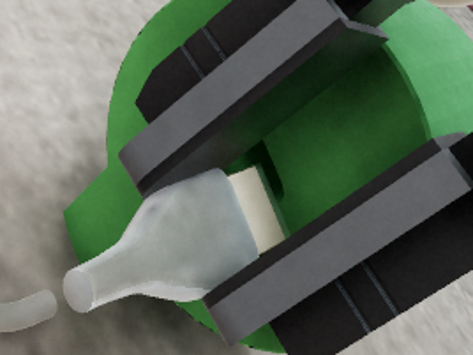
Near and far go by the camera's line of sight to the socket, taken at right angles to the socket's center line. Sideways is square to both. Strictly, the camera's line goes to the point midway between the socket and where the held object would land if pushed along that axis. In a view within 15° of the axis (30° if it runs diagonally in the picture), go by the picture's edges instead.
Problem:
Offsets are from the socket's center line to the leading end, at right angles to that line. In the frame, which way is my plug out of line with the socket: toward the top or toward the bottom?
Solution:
bottom
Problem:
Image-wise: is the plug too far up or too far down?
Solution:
Too far down
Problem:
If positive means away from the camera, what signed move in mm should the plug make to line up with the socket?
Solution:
+2.0 mm
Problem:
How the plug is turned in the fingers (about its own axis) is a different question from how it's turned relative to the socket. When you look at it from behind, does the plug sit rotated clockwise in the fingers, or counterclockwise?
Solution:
clockwise
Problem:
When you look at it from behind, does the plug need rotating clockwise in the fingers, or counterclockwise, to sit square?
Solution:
counterclockwise
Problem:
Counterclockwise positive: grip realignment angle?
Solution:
+14°
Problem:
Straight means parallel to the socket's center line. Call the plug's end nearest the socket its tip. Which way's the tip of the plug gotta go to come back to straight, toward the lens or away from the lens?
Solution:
Away
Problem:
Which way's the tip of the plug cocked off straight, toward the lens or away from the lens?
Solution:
Toward
